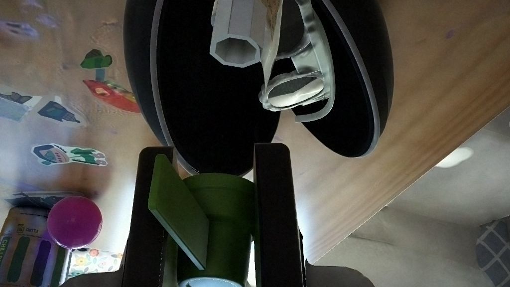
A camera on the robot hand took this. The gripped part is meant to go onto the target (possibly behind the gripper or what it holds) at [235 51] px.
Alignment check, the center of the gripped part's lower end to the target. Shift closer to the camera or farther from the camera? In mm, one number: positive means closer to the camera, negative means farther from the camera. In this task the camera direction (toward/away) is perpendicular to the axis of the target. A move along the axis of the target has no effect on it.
3.4
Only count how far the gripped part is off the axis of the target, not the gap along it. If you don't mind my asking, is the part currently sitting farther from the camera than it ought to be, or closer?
farther
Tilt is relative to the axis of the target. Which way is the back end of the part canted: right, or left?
It's canted right.
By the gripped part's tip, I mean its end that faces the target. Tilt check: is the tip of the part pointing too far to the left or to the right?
left
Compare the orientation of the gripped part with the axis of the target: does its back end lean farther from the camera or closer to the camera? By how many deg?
closer, 4.0°
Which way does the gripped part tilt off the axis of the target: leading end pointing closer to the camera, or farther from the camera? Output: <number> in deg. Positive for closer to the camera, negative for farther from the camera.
-4.0
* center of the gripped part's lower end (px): (219, 192)
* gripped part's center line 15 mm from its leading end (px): (212, 262)
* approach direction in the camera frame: [0.09, -0.88, 0.47]
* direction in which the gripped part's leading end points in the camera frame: [0.05, -0.85, 0.53]
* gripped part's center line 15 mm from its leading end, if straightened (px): (210, 263)
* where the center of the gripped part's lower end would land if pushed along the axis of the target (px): (236, 60)
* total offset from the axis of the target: 3.5 mm
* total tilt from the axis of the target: 4.2°
